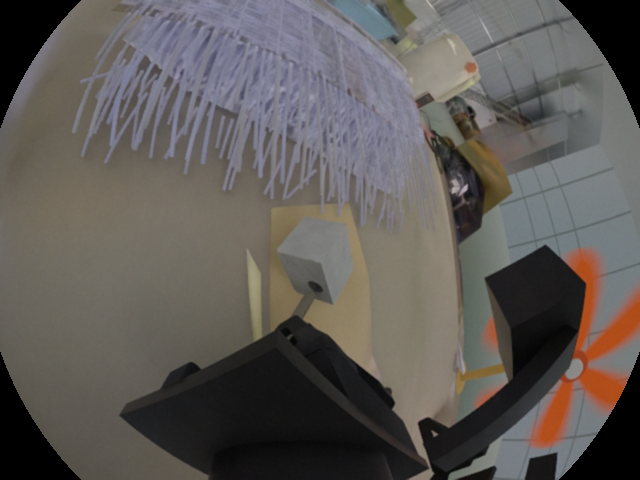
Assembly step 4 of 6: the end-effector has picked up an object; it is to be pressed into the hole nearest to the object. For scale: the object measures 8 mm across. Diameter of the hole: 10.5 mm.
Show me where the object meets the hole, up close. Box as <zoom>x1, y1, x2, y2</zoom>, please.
<zoom>260, 250, 360, 350</zoom>
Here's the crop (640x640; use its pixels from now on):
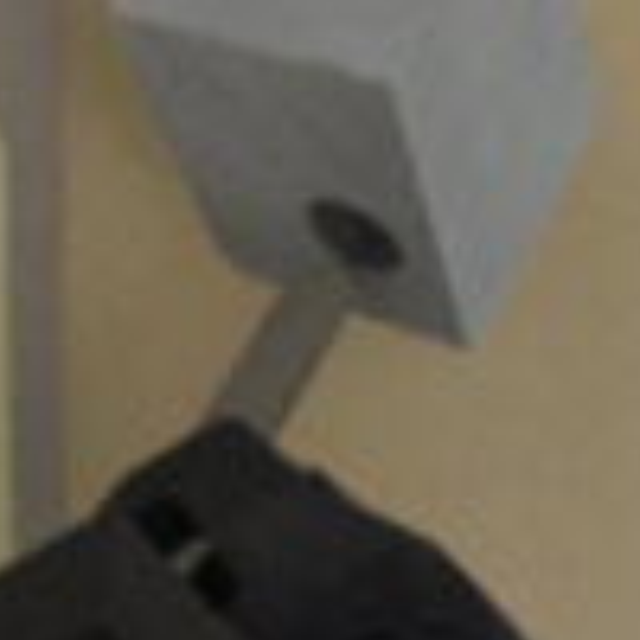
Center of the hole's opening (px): (354, 236)
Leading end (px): (328, 280)
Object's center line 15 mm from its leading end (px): (266, 382)
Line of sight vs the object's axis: 61 degrees
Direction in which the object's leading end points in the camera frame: [0.43, -0.61, 0.66]
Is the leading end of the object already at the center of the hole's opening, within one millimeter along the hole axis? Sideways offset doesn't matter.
No
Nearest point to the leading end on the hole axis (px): (340, 259)
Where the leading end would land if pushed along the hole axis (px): (342, 258)
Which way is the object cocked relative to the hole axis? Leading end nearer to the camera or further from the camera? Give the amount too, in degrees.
Further, 5 degrees
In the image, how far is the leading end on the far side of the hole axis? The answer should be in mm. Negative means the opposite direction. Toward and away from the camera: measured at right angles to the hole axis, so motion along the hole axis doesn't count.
6.6
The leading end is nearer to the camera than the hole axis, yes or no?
No
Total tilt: 5 degrees
